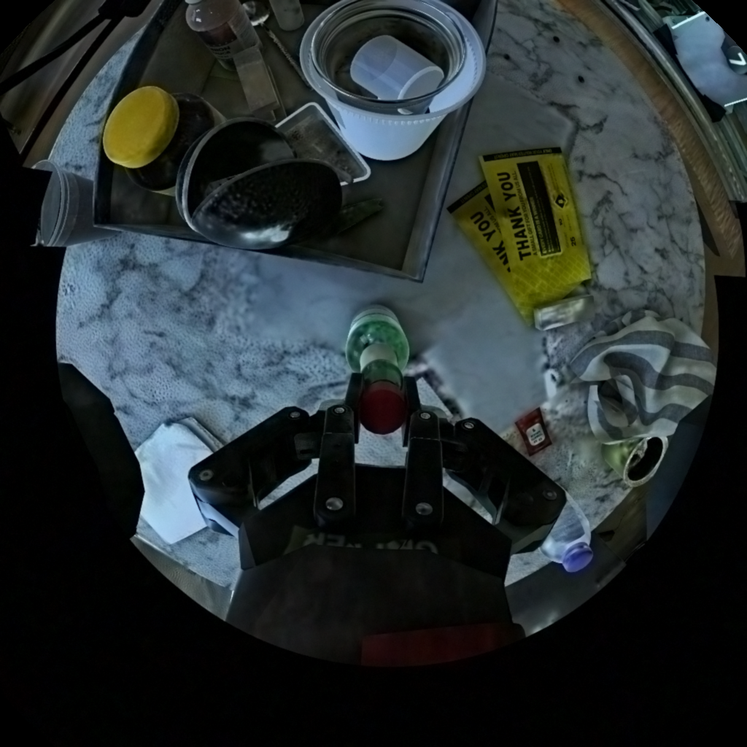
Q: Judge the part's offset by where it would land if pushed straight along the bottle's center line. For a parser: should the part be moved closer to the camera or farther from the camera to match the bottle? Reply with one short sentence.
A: It should be moved closer to the camera.
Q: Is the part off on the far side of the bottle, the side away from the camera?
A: Yes
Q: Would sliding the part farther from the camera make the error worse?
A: Yes
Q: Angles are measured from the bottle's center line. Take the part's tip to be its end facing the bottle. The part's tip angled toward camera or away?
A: away
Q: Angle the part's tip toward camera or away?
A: toward
